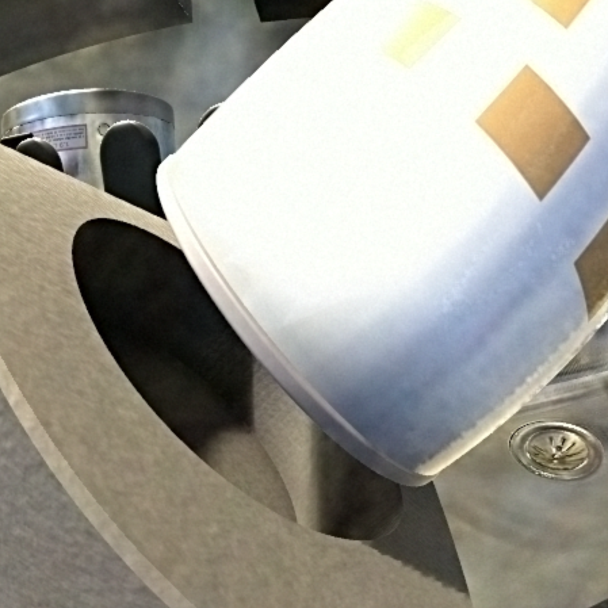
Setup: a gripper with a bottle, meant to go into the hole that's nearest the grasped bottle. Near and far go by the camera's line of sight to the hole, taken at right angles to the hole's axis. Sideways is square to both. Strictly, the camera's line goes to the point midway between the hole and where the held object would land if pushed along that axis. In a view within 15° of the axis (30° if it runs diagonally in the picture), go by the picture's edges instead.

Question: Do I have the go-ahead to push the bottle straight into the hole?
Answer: No. Tilt the bottle's tail end 7 deg left and 7 deg away from the camera, pivoting on its leading end. Then push it straight in.
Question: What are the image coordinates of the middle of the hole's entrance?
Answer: (257, 357)
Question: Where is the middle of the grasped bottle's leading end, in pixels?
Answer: (312, 307)
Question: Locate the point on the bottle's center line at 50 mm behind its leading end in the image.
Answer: (499, 127)
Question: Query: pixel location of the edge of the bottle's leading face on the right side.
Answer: (428, 447)
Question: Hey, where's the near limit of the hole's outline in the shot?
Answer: (174, 433)
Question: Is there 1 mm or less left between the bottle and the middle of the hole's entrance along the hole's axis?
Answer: no
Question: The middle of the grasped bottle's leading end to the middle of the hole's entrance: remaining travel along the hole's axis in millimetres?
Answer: 13.9 mm
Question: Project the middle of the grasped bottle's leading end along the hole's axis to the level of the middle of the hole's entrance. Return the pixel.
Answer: (262, 360)
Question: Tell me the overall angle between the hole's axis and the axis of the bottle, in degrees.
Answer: 9 deg
